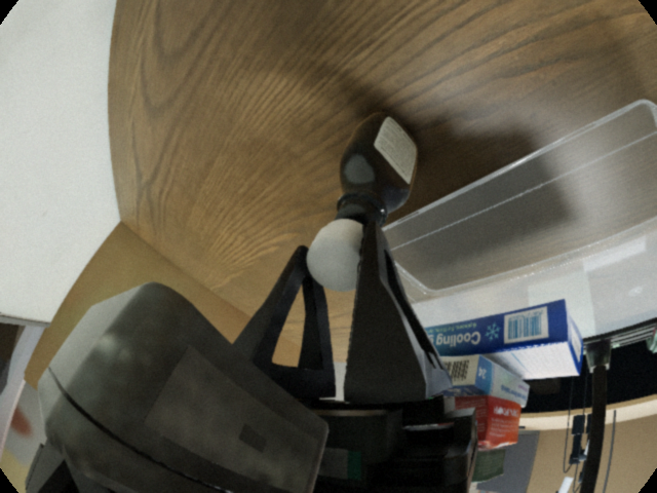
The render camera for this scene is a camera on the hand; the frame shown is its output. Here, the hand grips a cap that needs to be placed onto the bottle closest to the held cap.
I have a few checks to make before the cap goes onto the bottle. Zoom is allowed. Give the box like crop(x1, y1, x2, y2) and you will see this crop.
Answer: crop(290, 190, 420, 320)
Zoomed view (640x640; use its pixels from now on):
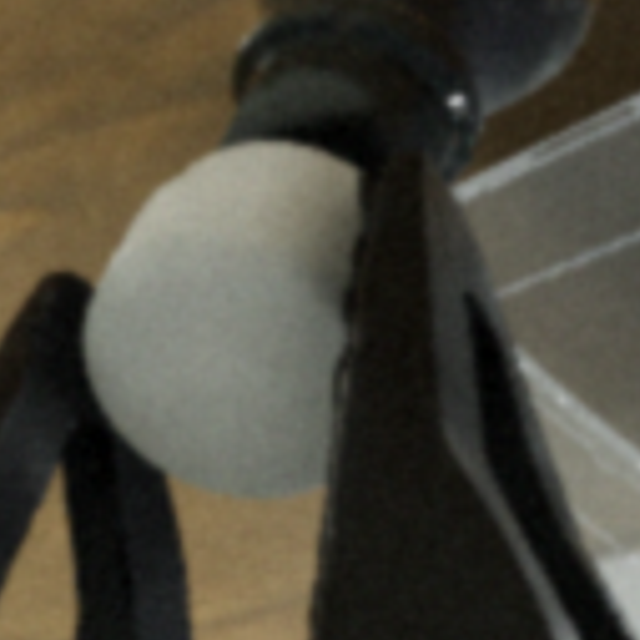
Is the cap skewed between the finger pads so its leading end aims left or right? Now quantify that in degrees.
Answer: 0.6 degrees left
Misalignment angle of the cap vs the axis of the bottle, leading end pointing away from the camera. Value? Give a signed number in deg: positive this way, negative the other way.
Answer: 22.6
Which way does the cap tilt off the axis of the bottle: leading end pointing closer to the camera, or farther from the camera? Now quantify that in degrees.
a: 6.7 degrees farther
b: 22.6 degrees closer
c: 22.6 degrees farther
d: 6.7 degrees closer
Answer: c
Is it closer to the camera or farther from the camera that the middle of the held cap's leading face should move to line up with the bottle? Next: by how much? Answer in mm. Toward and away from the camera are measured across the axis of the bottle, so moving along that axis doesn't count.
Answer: 0.8 mm closer
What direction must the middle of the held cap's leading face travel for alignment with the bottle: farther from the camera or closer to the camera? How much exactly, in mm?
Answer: 0.8 mm closer
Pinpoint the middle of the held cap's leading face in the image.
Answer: (283, 268)
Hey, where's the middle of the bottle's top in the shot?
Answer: (313, 208)
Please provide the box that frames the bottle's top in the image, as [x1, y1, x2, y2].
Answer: [208, 126, 422, 281]
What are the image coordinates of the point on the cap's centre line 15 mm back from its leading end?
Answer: (247, 343)
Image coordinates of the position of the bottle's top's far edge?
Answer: (288, 269)
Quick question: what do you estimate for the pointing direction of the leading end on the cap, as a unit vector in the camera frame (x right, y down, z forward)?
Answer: [0.28, -0.48, 0.83]
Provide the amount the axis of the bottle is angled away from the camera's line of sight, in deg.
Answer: 51.3
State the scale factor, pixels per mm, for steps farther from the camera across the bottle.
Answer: 5.9
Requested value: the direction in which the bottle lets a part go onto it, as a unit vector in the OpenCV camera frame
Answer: [0.35, -0.75, 0.56]
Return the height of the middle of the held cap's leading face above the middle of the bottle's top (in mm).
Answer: 8.2
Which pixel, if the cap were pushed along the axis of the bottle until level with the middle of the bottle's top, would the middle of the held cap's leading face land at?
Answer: (307, 210)
